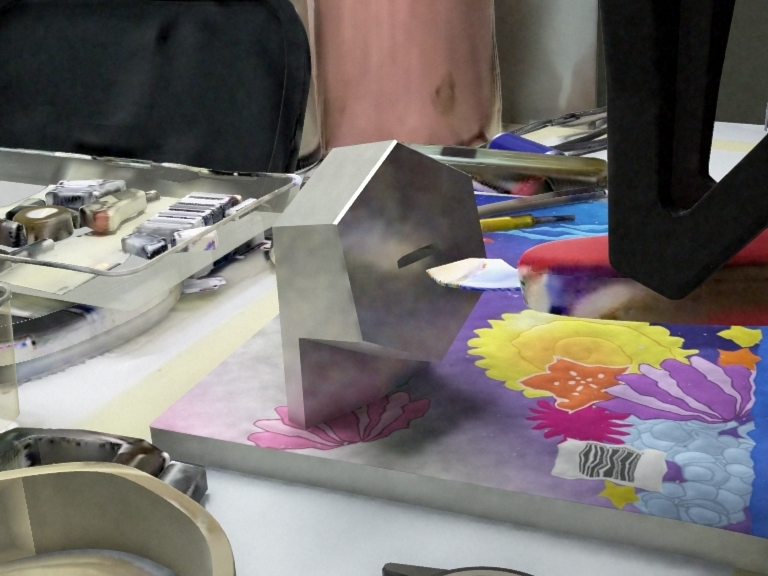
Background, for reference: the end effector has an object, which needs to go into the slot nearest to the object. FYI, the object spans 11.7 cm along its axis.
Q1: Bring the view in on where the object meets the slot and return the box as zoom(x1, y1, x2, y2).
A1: zoom(340, 130, 640, 430)
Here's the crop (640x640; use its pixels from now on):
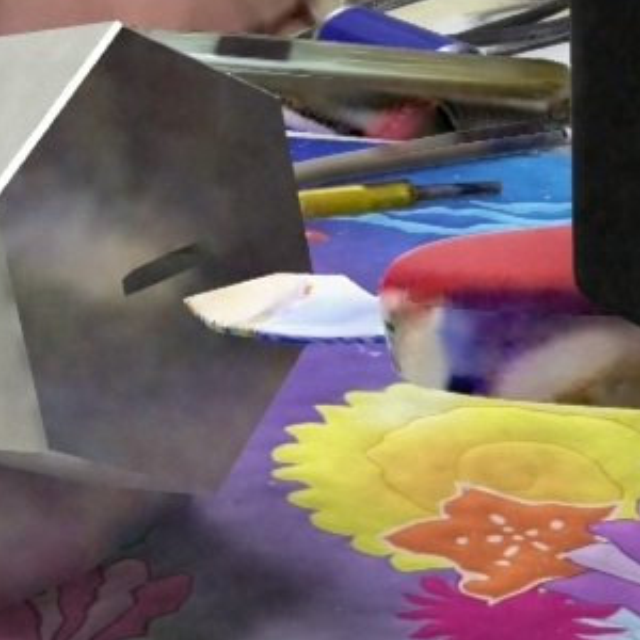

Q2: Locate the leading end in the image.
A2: [185, 302]

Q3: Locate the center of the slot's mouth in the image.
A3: [170, 264]

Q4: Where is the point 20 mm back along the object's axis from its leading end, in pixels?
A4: [335, 301]

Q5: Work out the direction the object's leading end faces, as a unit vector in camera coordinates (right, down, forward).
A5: [-0.75, -0.01, 0.66]

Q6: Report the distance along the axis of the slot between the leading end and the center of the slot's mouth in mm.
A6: 1.2 mm

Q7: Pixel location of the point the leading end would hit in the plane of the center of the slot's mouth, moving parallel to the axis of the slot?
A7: [177, 302]

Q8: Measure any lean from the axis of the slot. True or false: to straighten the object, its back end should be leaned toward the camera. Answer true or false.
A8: true

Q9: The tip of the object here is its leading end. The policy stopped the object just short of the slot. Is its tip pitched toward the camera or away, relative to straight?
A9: Its tip is pitched toward the camera.

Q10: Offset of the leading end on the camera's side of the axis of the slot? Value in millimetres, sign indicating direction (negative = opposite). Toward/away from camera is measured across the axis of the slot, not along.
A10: -1.0

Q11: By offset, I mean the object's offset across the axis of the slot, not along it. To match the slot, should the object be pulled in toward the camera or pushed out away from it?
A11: Pulled in
